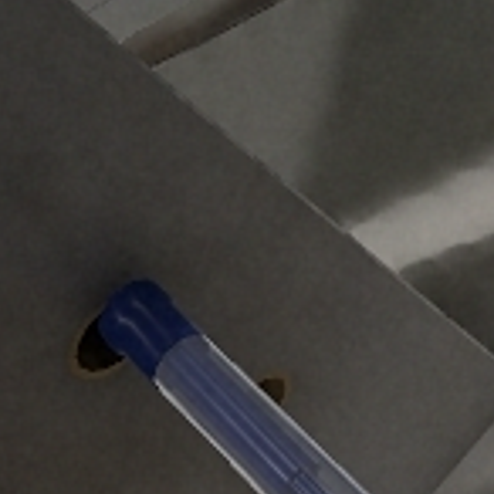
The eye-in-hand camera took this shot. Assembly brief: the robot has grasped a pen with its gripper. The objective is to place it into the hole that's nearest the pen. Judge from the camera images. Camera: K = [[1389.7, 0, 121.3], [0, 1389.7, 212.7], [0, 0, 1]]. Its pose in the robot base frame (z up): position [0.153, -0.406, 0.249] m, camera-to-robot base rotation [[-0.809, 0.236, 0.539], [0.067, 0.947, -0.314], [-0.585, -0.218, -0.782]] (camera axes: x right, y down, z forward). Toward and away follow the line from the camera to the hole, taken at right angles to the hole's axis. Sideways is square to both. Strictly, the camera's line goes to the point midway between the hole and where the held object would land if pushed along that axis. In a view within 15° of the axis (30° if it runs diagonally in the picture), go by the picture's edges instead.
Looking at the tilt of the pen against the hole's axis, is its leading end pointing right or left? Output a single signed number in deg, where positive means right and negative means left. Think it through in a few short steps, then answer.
Leading end at (129, 309)
30 mm back along its center line: (300, 481)
If it were straight, that would be at (302, 481)
The difference has a component of 1.3 px left
At about 9.75 px/mm, that's 1.3 / 9.75 = 0.1 mm
Its back end leans asin(0.1 / 30) = 0° that way
Answer: 0
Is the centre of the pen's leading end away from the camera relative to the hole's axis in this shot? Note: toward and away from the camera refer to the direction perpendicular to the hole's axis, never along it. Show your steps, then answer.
Leading end at (129, 309), hole at (113, 335)
Gap along the axis ≈ 1.2 mm
Pushed straight in, it lands at (123, 303)
Its miss has a component of 15.6 px toward the camera
Scale that way ≈ 4.72 px/mm
Offset = 15.6 / 4.72 = 3.3 mm
Answer: No
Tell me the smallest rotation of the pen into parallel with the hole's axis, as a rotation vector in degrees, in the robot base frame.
[0, 0, 0]
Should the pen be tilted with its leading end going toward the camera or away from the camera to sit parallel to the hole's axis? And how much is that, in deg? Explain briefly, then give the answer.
If it were straight, the pen would be seen about 57° from end-on
It's seen about 56° from end-on
Its back end leans 57 - 56 = 1° toward the camera, so its leading end points away from the camera
Answer: Toward, 1°
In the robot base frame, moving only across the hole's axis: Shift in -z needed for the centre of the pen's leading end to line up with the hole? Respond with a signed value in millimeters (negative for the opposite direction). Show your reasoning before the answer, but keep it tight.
Move right ≈ -3.5 mm, along [-0.71, -0.64, -0.30]
Move away from the camera ≈ 3.3 mm, along [0.23, 0.20, -0.95]
z: -3.5 × -0.3 + 3.3 × -0.95 = -2.1 mm
Answer: 2.1
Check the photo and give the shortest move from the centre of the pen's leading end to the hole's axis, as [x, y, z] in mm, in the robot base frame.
[3.2, 2.9, -2.1]
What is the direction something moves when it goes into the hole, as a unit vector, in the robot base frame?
[0.67, -0.74, 0.00]
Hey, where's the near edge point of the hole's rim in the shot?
(94, 318)
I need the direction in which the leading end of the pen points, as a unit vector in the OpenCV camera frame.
[-0.58, -0.55, 0.60]
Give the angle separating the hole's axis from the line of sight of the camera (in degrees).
57°
